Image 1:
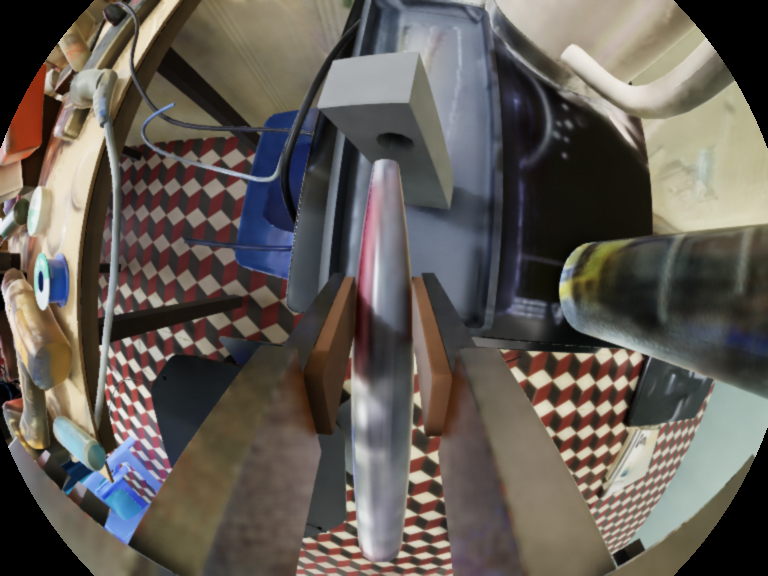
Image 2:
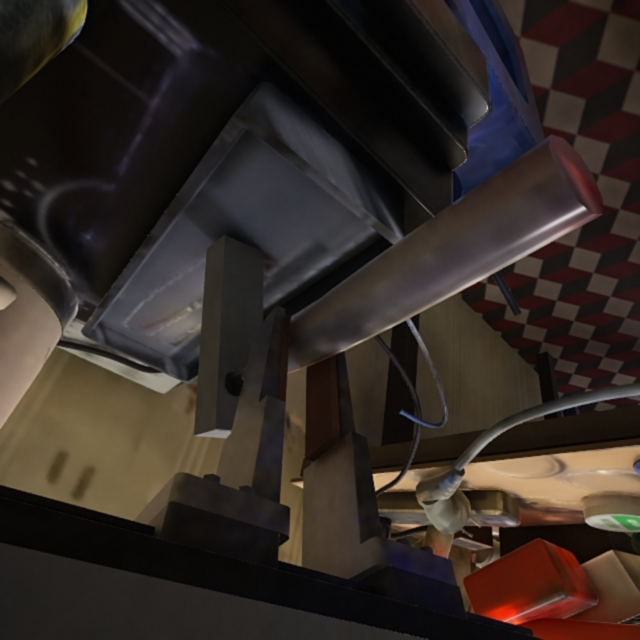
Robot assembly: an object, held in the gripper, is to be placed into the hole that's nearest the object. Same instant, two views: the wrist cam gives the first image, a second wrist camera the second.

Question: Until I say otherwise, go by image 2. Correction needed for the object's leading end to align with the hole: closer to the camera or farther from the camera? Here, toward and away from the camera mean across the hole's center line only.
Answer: Closer
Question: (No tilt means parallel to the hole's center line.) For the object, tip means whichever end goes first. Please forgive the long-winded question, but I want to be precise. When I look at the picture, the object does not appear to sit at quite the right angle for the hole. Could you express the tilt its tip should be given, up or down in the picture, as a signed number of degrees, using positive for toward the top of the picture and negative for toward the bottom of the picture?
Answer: +5°
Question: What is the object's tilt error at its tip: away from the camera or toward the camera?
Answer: The tip is off by 9° away from the camera.
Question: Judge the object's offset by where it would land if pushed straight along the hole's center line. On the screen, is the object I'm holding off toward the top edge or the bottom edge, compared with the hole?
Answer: top
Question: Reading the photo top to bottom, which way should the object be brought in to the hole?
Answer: Toward the bottom
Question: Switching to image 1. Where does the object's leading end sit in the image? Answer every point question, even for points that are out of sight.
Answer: (385, 164)
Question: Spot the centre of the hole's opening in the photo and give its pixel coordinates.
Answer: (395, 142)
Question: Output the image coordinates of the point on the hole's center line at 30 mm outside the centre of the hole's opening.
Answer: (377, 235)
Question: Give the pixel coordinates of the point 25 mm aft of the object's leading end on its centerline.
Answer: (384, 243)
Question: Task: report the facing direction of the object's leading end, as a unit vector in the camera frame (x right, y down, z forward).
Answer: [0.01, -1.00, -0.02]
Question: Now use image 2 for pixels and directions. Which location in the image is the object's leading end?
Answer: (249, 375)
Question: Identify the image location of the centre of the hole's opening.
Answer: (235, 383)
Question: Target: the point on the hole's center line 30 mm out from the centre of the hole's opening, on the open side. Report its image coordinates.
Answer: (276, 367)
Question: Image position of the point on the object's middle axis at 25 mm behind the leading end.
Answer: (275, 359)
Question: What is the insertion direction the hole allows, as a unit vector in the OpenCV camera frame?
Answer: [-0.69, 0.32, 0.65]
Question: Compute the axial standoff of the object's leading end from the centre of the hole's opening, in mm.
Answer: 7
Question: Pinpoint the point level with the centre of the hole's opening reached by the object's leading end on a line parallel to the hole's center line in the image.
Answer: (240, 379)
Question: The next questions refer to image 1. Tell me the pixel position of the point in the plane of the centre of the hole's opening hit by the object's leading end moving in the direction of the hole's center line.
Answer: (389, 145)
